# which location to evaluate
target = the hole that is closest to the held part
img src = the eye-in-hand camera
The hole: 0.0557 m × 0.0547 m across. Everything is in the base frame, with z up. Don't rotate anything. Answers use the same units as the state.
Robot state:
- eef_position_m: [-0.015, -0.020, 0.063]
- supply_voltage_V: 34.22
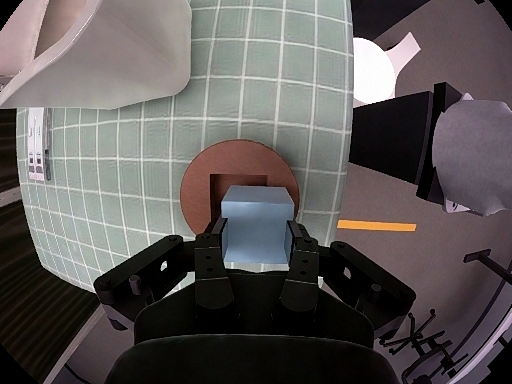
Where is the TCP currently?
[-0.015, -0.020, 0.063]
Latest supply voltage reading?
34.22 V
